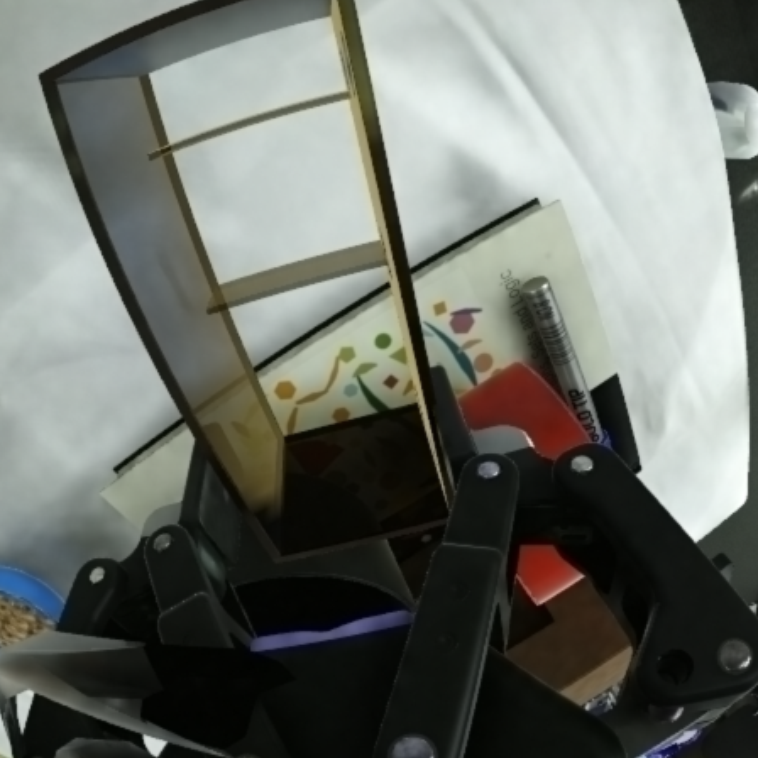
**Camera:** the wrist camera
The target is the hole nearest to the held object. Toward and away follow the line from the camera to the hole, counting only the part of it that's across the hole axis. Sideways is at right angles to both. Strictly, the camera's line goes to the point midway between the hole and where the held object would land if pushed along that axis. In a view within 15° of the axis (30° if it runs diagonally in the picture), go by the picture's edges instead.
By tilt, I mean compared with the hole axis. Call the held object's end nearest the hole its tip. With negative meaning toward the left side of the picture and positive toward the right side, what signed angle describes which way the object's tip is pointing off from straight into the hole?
-13°
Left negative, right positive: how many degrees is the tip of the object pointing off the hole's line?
-13°
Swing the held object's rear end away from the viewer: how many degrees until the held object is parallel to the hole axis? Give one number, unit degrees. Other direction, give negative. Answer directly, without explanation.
9
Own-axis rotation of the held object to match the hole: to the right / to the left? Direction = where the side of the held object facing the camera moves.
right
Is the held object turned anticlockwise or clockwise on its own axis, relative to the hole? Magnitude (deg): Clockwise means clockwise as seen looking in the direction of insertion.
clockwise, 10 deg
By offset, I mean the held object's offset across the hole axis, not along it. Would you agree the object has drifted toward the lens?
Yes
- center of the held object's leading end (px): (357, 477)
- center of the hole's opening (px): (480, 610)
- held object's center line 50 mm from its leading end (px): (313, 360)
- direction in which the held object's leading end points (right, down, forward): [0.16, 0.78, 0.61]
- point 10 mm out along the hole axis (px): (473, 603)
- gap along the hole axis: 131.6 mm
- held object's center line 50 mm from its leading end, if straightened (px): (273, 371)
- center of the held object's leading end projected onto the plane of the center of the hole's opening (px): (489, 628)
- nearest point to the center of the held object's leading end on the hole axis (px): (350, 457)
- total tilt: 16 deg
